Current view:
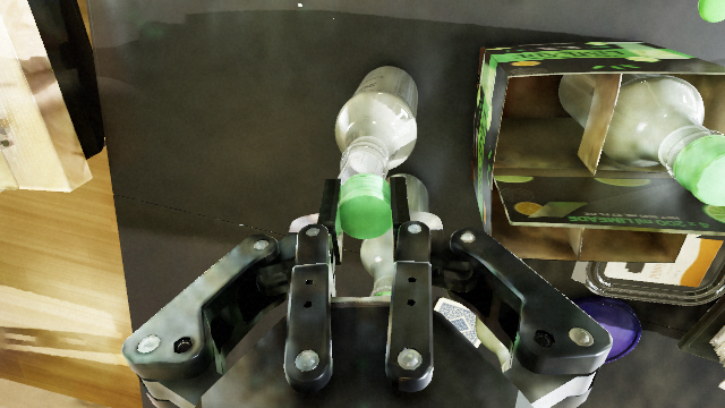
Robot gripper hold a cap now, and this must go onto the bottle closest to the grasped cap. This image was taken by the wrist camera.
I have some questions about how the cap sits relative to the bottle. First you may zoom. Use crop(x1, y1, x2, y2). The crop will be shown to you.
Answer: crop(310, 120, 430, 240)
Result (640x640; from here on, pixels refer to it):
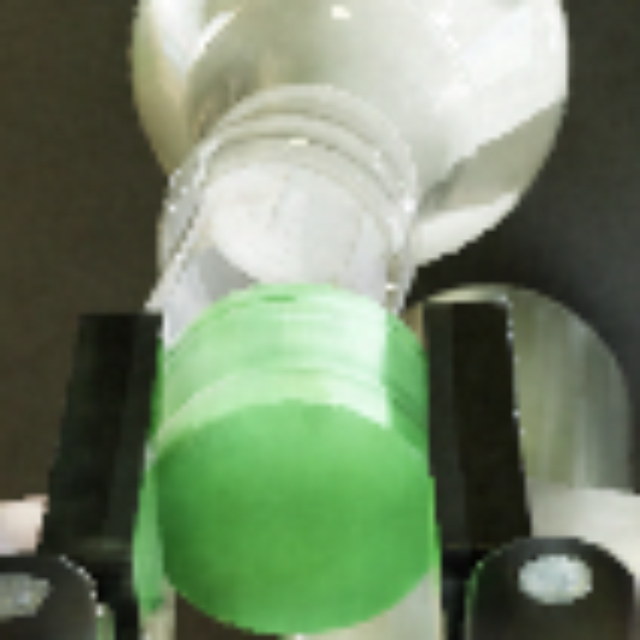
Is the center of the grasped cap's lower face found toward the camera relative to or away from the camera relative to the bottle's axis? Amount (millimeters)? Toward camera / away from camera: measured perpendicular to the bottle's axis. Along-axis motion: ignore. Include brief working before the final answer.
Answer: Leading end at (295, 401), bottle at (259, 325)
Gap along the axis ≈ 3.6 mm
Pushed straight on, it lands at (300, 382)
Its miss has a component of 42.6 px away from the camera
Scale that way ≈ 9.97 px/mm
Offset = 42.6 / 9.97 = 4.3 mm
Answer: Away, 4.3 mm
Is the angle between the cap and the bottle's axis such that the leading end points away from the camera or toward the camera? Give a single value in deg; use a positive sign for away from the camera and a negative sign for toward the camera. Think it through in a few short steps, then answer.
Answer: Leading end at (295, 401)
10 mm back along its center line: (294, 470)
If it were straight, that would be at (279, 456)
The difference has a component of 9.9 px away from the camera
At about 10.25 px/mm, that's 9.9 / 10.25 = 1.0 mm
Its tail end leans asin(1.0 / 10) = 6° that way, so its leading end points toward the camera
Answer: -6
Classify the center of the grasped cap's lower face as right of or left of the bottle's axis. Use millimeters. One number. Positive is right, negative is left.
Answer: 5.0
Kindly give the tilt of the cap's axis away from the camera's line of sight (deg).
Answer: 36°
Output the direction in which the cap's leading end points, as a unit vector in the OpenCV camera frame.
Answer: [0.01, -0.60, 0.80]
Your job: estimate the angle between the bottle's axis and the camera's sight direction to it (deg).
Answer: 27°
